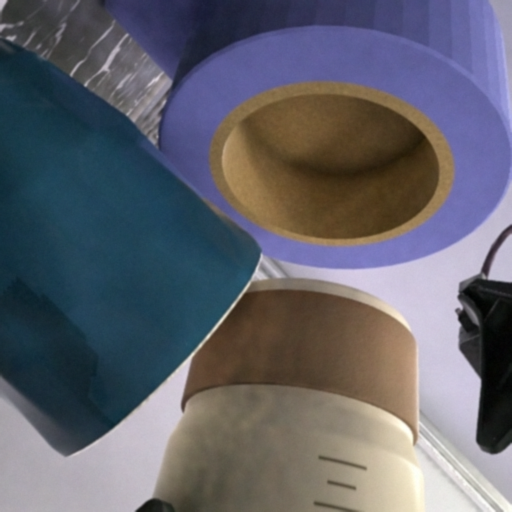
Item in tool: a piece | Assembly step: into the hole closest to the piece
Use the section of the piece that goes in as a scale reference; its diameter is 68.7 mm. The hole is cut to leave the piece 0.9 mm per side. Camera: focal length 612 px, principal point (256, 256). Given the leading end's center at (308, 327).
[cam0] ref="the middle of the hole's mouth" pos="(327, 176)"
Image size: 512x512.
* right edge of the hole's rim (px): (436, 188)
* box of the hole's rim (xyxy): [222, 93, 438, 239]
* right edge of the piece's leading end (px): (409, 340)
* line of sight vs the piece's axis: 64°
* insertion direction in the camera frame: [0.15, -0.83, 0.54]
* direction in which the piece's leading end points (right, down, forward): [0.15, -0.84, 0.53]
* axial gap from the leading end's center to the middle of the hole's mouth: 44.7 mm
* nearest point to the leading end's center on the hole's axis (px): (313, 293)
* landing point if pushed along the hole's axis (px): (321, 216)
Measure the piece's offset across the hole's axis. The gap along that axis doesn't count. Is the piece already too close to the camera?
No
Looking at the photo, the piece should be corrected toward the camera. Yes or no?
Yes
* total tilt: 1°
